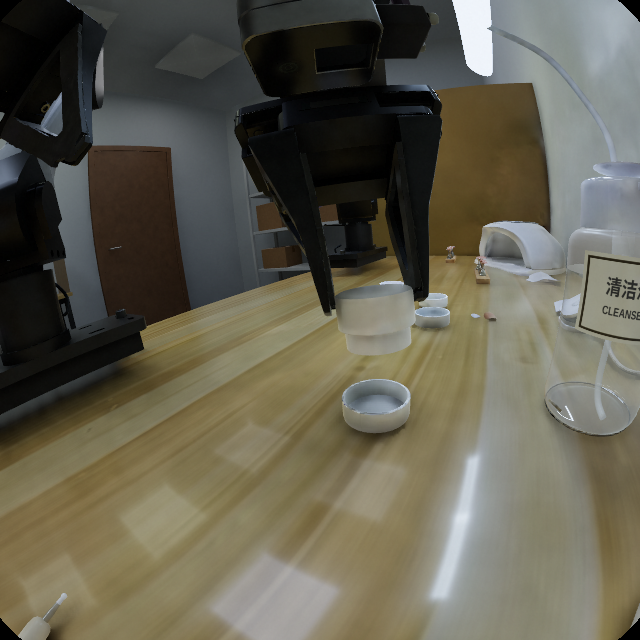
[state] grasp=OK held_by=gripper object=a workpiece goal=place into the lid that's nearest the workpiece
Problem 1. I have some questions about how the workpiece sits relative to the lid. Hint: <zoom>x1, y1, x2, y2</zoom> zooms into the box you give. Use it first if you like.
<zoom>260, 240, 490, 470</zoom>
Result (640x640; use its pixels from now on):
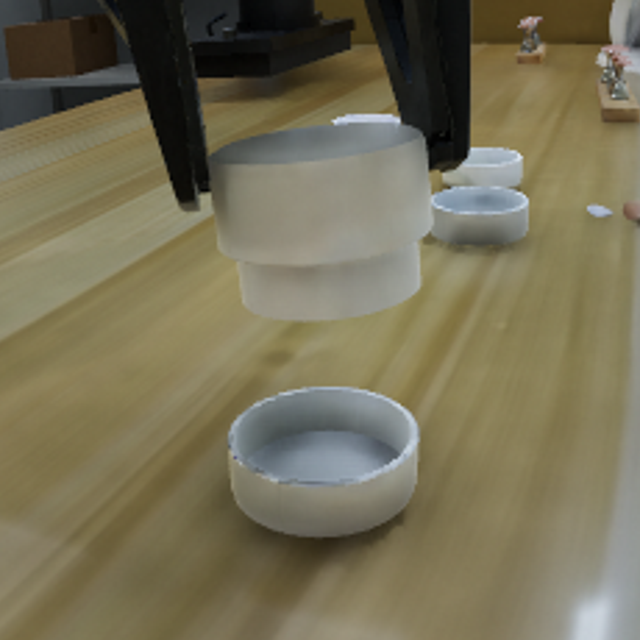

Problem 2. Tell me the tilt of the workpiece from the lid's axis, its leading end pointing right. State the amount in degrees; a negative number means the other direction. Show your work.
Leading end at [331, 288]
20 mm back along its center line: [317, 165]
If it were straight, that would be at [325, 166]
The difference has a component of 7.6 px left
At about 6.48 px/mm, that's 7.6 / 6.48 = 1.2 mm
Its upper end leans asin(1.2 / 20) = 3° that way, so its leading end points right
=> 3

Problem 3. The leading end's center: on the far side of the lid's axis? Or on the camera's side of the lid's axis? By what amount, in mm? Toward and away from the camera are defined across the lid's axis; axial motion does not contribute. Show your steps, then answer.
Leading end at [331, 288], lid at [323, 431]
Gap along the axis ≈ 27.6 mm
Pushed straight in, it lands at [335, 436]
Its miss has a component of 5.2 px towards the camera
Scale that way ≈ 2.98 px/mm
Offset = 5.2 / 2.98 = 1.7 mm
=> 1.7 mm to the camera's side

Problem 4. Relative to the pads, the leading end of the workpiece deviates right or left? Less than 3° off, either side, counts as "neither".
neither

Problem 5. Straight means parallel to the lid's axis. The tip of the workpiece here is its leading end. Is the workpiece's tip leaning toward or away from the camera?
It's leaning toward the camera.
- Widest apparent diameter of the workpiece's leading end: 179 px
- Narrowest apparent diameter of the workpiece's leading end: 57 px
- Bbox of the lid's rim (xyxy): [234, 389, 410, 481]
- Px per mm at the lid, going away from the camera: 2.9
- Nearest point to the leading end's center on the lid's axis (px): [317, 285]
